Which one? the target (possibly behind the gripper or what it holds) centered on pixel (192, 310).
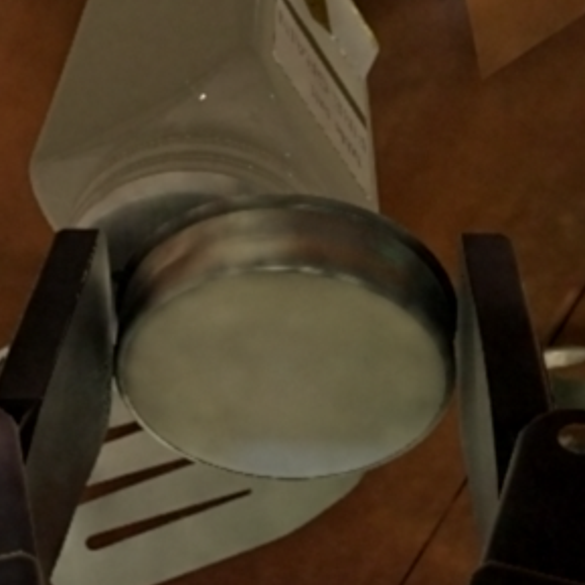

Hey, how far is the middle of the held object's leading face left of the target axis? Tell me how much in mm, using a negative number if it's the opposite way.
-12
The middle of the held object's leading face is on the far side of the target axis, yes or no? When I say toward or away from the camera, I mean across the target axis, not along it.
No
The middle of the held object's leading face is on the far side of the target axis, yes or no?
No
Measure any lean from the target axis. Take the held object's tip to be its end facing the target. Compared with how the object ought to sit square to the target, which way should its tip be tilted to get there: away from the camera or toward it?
Away from the camera
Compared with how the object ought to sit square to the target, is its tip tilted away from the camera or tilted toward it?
Toward it
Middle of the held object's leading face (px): (285, 314)
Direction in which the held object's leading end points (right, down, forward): [0.06, -0.63, 0.78]
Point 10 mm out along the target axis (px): (186, 358)
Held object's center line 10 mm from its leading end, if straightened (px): (283, 365)
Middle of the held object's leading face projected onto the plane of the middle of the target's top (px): (286, 282)
